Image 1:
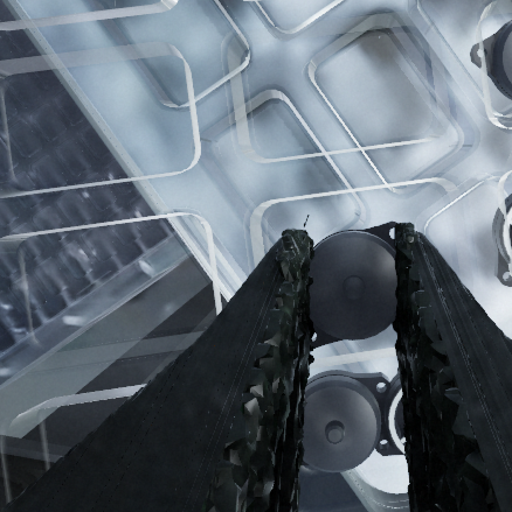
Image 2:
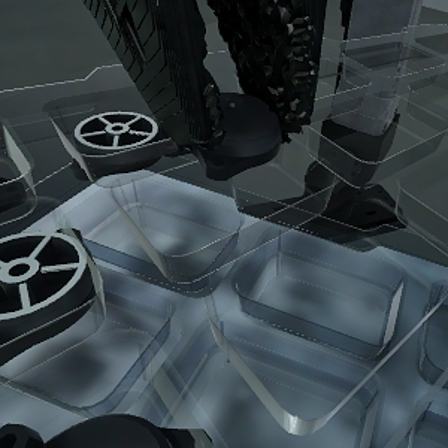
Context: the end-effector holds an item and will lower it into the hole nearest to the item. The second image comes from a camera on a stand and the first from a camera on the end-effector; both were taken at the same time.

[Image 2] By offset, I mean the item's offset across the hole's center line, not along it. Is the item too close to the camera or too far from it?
Too far
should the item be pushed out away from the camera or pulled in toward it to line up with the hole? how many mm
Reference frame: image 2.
pulled in toward the camera, 4.2 mm
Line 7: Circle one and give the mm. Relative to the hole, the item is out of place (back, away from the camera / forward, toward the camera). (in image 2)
Back, away from the camera, 4.2 mm
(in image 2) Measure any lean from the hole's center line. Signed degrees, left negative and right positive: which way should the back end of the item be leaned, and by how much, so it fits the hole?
-2°
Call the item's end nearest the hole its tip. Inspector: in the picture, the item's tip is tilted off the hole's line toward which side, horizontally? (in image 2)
Left
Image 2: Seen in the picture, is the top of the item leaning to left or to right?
right
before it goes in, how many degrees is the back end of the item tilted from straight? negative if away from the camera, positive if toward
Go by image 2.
+4°
